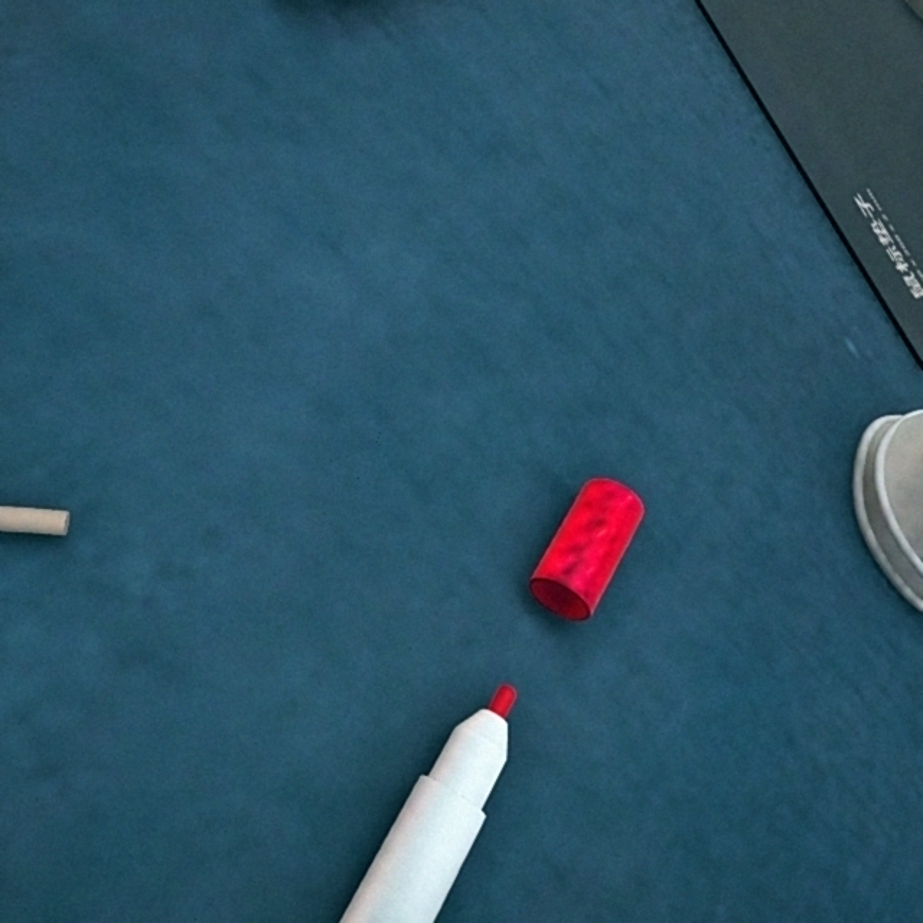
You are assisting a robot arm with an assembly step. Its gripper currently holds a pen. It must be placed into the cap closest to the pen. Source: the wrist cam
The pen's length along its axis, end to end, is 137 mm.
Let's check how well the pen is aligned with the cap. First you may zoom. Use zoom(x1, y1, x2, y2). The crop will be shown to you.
zoom(320, 510, 680, 870)
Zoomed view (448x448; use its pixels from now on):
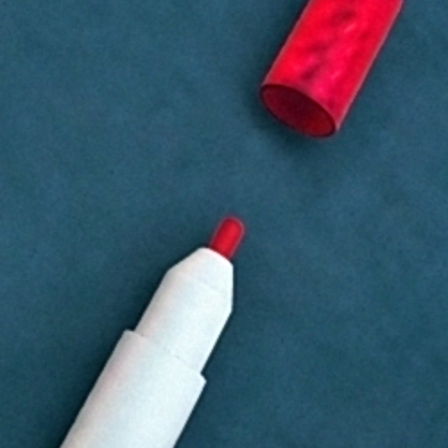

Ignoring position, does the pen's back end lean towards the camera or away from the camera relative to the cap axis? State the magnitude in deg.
1° away

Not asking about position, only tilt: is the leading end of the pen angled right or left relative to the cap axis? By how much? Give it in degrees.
1° left

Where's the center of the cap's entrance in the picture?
(296, 112)

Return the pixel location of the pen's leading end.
(236, 220)

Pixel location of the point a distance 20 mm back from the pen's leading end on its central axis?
(177, 331)

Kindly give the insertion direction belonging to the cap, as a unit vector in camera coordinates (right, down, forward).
[0.50, -0.71, 0.50]

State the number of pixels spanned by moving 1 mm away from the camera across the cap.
2.3

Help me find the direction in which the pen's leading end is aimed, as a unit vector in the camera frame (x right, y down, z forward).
[0.49, -0.72, 0.49]

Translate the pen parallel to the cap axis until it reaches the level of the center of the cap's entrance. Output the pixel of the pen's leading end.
(295, 110)
